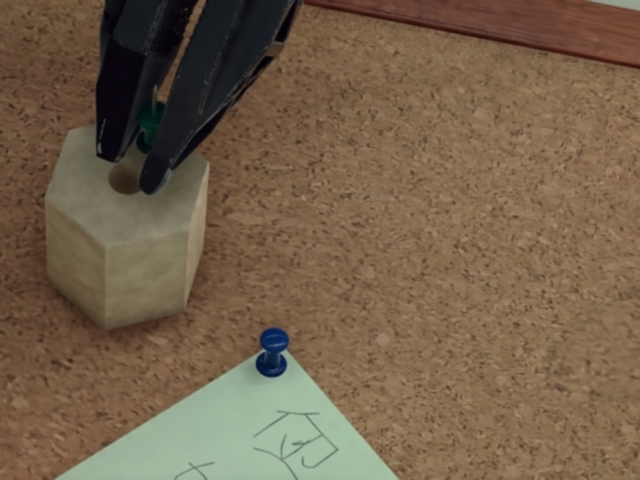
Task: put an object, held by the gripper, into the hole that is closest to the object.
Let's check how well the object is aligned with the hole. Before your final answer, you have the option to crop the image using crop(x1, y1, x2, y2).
crop(70, 60, 230, 220)
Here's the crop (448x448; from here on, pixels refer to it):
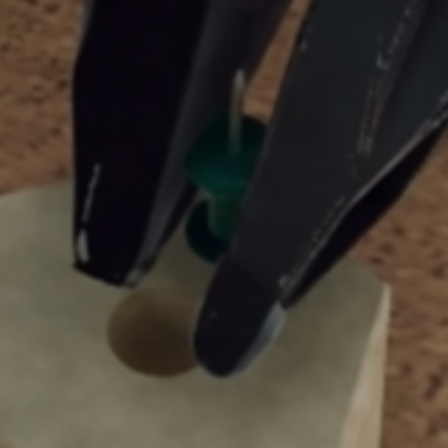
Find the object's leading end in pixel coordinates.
(226, 238)
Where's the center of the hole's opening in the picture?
(161, 331)
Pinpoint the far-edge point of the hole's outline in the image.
(163, 286)
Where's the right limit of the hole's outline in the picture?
(216, 333)
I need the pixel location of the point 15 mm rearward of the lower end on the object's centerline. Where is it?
(234, 134)
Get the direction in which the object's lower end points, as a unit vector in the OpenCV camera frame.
[-0.11, 0.52, 0.85]
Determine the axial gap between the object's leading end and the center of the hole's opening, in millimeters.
8
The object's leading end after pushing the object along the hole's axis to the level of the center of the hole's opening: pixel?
(224, 296)
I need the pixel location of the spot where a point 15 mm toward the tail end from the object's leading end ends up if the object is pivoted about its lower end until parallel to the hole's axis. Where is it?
(230, 129)
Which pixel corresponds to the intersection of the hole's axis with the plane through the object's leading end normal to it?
(162, 274)
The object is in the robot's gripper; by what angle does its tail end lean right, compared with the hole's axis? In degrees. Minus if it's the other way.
1
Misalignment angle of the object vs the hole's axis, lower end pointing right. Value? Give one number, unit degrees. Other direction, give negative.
-1
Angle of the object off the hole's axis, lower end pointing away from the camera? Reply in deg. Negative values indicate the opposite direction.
2
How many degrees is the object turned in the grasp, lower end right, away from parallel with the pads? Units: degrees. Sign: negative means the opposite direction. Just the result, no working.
0
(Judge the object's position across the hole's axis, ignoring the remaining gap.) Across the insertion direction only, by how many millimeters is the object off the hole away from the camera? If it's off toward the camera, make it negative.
+4 mm
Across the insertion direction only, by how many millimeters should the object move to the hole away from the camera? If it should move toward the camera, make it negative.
-4 mm
